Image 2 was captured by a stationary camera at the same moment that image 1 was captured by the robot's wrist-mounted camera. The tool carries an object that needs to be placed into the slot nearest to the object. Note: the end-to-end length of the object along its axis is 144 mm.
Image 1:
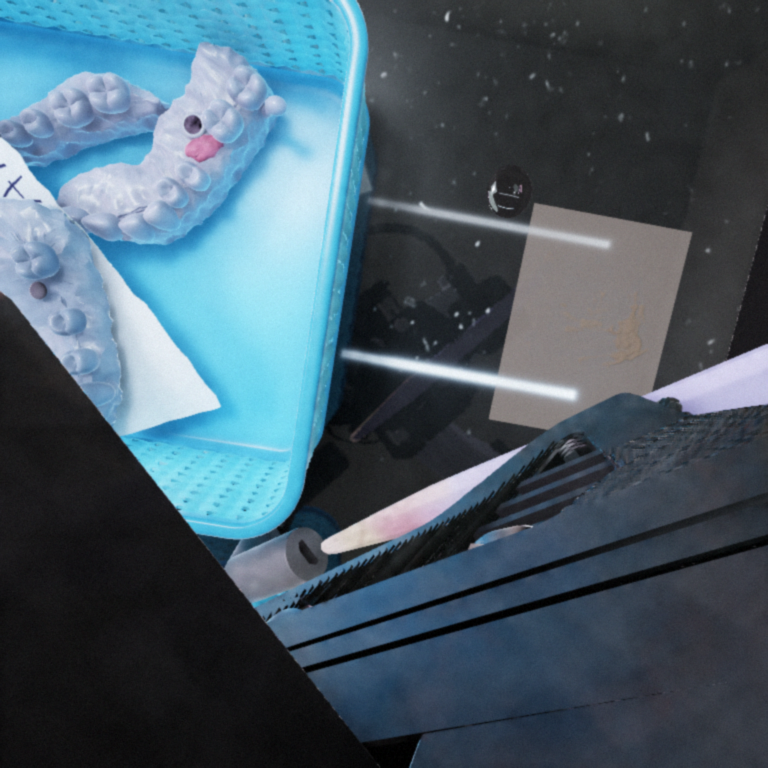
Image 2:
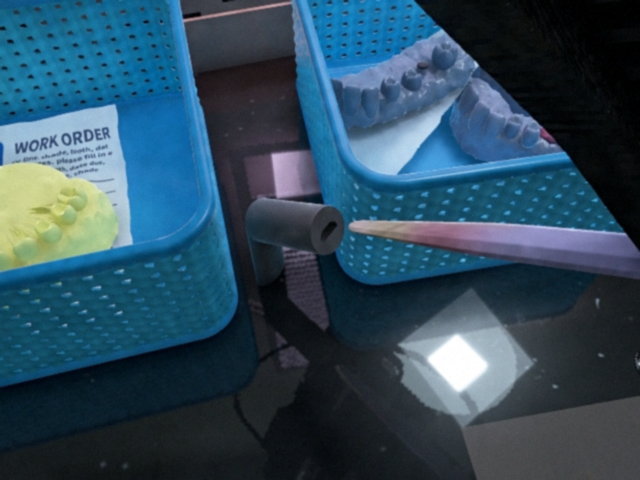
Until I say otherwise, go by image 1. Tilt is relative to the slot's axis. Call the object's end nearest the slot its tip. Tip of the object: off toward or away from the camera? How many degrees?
Away, 2°

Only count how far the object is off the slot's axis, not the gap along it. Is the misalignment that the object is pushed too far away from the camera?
No

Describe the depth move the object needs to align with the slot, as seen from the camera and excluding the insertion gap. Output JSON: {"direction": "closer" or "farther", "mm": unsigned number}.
{"direction": "farther", "mm": 2.9}
